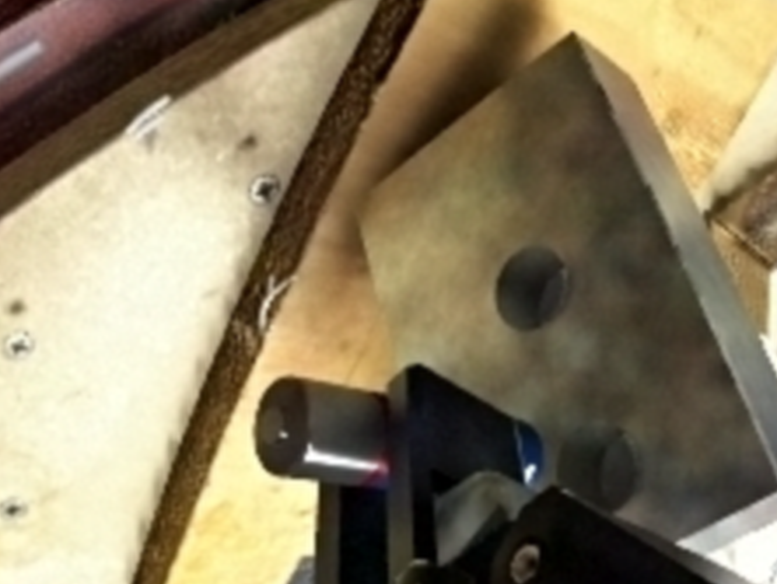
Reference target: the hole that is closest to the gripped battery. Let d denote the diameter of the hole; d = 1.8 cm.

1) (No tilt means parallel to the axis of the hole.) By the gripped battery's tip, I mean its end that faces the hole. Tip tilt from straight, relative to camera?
4° toward the camera.
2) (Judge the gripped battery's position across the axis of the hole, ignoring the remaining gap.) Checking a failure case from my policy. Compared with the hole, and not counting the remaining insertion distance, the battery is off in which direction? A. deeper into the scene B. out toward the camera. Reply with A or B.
A
